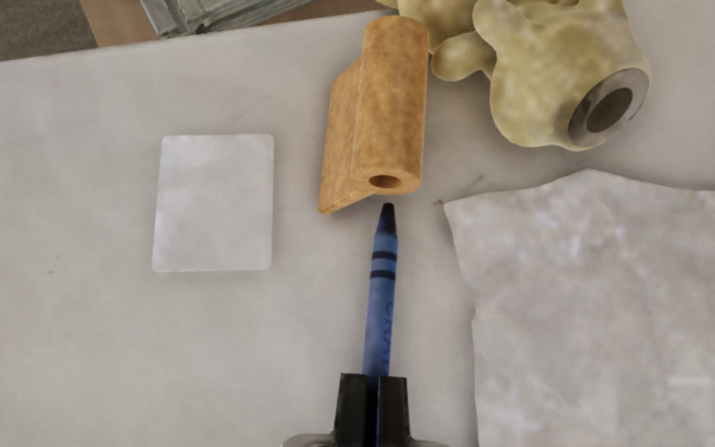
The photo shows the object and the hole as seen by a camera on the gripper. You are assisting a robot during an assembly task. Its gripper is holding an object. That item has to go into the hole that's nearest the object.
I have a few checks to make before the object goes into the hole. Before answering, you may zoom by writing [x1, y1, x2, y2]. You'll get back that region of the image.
[320, 170, 480, 330]
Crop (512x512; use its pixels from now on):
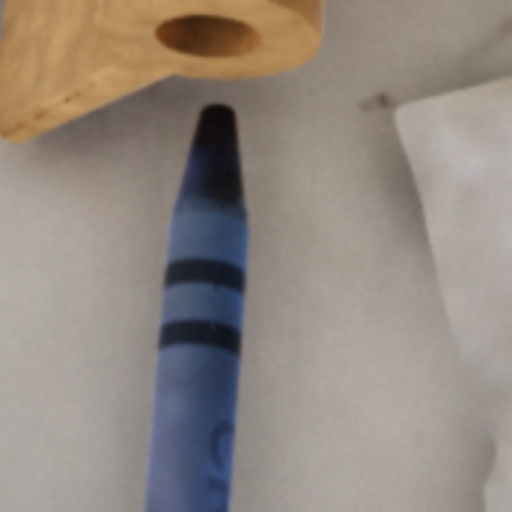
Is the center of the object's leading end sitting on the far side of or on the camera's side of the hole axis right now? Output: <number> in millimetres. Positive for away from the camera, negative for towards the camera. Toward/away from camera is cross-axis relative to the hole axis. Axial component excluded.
8.2
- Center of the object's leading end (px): [218, 109]
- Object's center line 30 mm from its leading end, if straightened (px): [196, 410]
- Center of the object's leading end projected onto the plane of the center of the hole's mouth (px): [221, 70]
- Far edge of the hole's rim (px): [207, 57]
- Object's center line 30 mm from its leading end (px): [195, 404]
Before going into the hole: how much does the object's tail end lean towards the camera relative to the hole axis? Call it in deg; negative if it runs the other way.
4
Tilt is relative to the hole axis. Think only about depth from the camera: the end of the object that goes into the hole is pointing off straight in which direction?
Away from the camera
